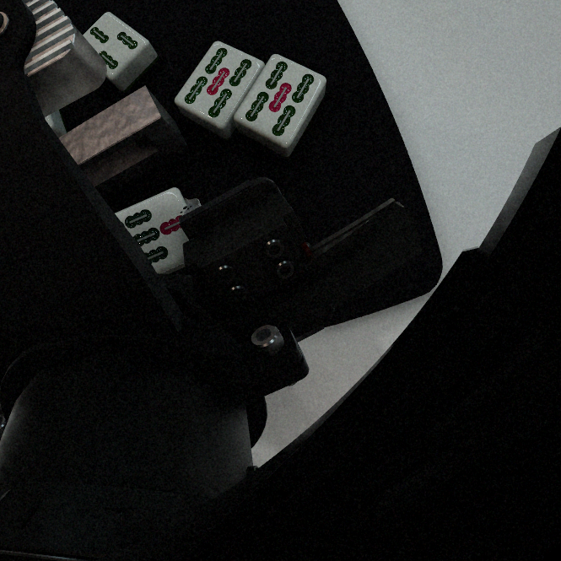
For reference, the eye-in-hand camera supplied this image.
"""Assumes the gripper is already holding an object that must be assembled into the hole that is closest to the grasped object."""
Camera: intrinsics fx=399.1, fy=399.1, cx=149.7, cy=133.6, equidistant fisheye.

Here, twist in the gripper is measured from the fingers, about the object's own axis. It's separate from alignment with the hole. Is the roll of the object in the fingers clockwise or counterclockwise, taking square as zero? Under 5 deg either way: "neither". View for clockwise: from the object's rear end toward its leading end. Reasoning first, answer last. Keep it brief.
Across its leading end, its midline runs from (93, 228) to (178, 191)
Square in the fingers, that would run from (97, 229) to (176, 188)
So it's rolled about 12° clockwise
=> clockwise

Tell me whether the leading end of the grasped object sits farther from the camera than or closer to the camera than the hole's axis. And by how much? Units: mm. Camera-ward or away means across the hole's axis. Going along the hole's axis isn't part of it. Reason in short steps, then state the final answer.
Leading end at (135, 210), hole at (115, 164)
Gap along the axis ≈ 28.5 mm
Pushed straight in, it lands at (114, 159)
Its miss has a component of 4.6 px closer to the camera
Scale that way ≈ 0.84 px/mm
Offset = 4.6 / 0.84 = 5.5 mm
=> closer, 5.5 mm

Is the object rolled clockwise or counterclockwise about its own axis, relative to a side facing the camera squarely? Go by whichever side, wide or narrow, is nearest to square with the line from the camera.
counterclockwise

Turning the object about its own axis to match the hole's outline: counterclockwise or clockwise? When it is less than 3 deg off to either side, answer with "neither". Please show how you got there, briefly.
Across its leading end, its midline runs from (93, 228) to (178, 191)
Matched to the hole, that would run from (97, 229) to (176, 188)
So it's rolled about 13° clockwise
=> counterclockwise
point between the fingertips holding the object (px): (151, 235)
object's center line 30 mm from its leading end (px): (160, 268)
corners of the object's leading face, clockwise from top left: (87, 223), (176, 184), (179, 197), (99, 232)
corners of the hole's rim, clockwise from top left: (67, 179), (145, 134), (161, 149), (89, 189)
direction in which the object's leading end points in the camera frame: [-0.38, -0.81, 0.44]
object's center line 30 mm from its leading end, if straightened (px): (160, 267)
